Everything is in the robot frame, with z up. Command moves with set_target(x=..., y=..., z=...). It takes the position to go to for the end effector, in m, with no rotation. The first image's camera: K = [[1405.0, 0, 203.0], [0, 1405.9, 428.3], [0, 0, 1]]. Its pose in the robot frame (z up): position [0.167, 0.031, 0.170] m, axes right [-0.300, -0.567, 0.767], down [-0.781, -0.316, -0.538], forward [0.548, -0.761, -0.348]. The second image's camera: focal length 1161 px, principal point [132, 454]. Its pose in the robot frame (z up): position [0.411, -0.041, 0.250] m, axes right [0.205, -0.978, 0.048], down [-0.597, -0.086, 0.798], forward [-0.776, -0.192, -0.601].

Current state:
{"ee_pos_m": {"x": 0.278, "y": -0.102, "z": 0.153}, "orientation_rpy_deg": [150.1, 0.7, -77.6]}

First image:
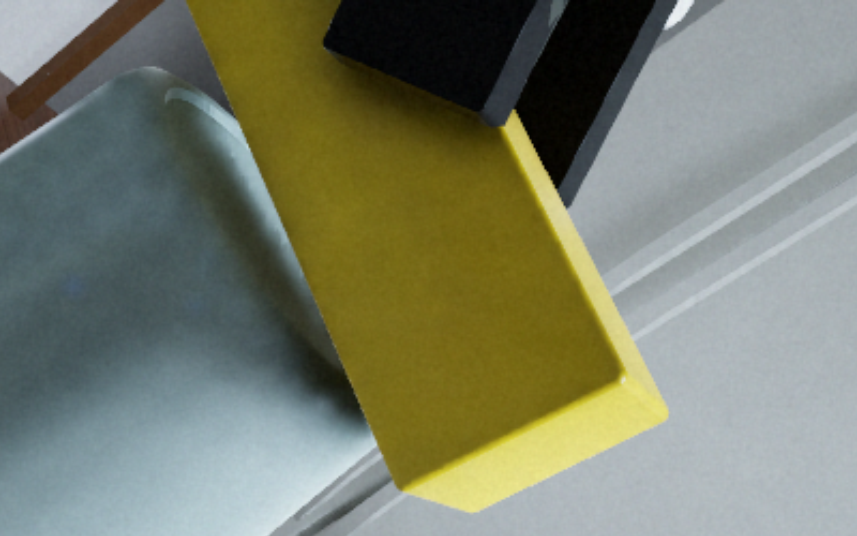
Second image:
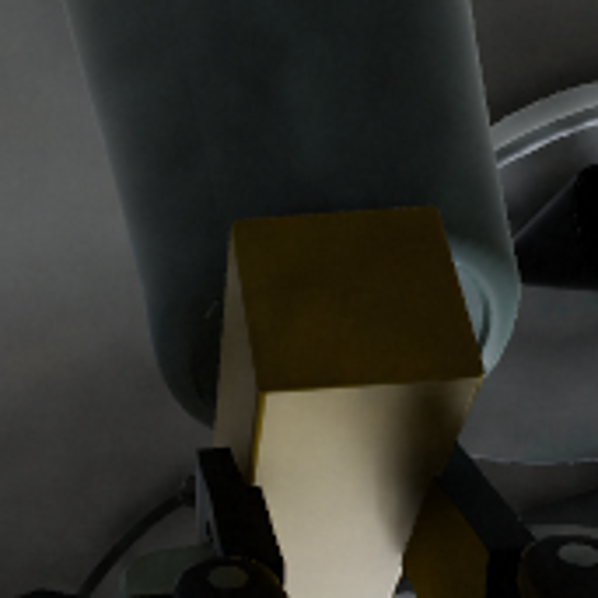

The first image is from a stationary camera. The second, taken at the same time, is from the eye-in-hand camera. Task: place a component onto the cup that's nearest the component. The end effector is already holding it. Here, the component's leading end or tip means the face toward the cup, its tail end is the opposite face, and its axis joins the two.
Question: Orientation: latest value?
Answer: [150.1, 0.7, -77.6]
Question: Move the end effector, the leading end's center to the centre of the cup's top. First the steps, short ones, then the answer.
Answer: Now at {"x": 0.278, "y": -0.102, "z": 0.153}
Move by {"x": 0.004, "y": -0.006, "z": -0.007}
x: 0.278 + 0.004 = 0.282
y: -0.102 - 0.006 = -0.108
z: 0.153 - 0.007 = 0.146
So: set_target(x=0.282, y=-0.108, z=0.146)
